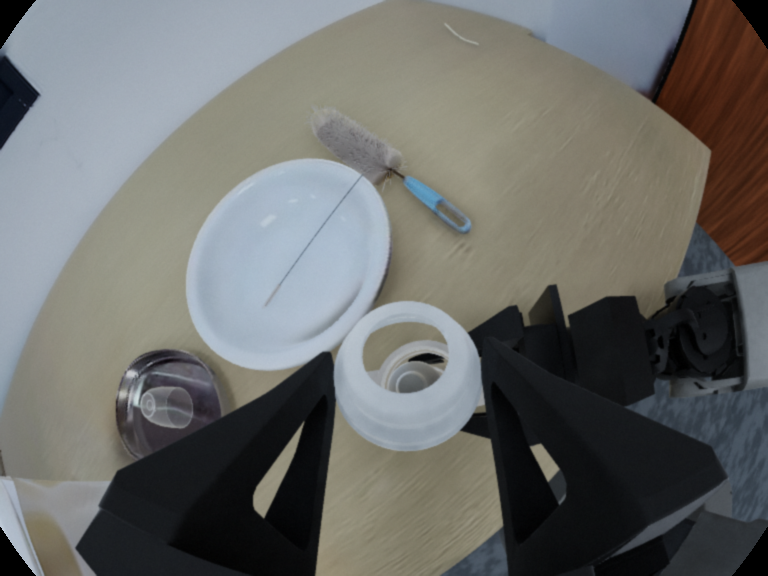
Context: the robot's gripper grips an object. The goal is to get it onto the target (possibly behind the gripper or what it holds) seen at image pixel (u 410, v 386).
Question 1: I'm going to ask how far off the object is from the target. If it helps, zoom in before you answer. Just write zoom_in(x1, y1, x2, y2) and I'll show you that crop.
zoom_in(290, 260, 490, 460)
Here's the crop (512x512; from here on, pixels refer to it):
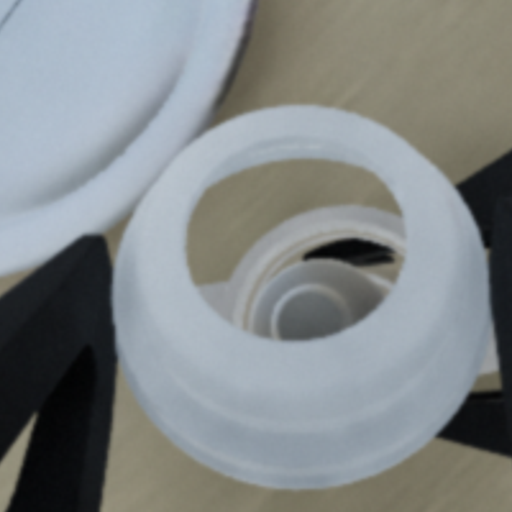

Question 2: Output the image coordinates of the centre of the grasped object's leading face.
(301, 303)

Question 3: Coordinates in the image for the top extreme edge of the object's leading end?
(300, 143)

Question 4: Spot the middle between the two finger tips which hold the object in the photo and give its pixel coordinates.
(300, 256)

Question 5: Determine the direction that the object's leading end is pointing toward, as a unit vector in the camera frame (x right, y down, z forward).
[0.10, 0.59, 0.80]

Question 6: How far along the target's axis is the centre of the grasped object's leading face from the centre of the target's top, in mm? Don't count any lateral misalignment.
Hard to tell from nearly end-on: about 5 to 18 mm. A look from the side would help.

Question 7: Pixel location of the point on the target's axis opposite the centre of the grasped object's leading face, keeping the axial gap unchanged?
(304, 321)

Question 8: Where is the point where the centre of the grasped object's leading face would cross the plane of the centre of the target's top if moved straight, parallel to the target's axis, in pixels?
(306, 307)

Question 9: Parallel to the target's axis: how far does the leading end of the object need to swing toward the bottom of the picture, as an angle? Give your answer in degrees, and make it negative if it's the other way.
-16

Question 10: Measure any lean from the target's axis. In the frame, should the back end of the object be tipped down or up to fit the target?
down

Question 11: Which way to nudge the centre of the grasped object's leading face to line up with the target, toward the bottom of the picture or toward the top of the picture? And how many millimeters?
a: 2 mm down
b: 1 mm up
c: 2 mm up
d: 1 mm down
a

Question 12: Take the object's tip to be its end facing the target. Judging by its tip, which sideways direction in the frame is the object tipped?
Left

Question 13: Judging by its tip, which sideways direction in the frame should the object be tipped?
Right
